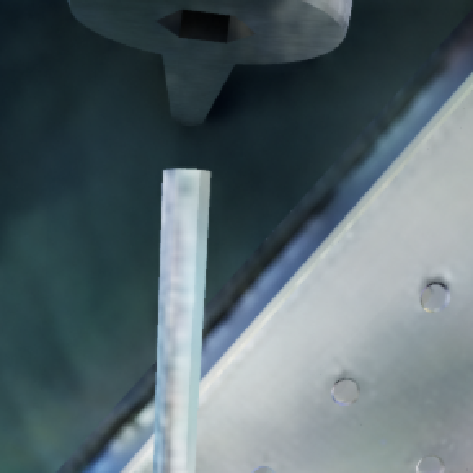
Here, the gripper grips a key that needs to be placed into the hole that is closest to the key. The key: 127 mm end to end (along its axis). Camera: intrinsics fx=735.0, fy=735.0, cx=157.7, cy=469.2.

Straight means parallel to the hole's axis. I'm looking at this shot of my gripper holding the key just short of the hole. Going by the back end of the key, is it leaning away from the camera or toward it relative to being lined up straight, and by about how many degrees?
Away from the camera, 2°
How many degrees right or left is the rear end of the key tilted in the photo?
4° right.
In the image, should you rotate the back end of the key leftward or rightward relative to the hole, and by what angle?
Leftward, 4°
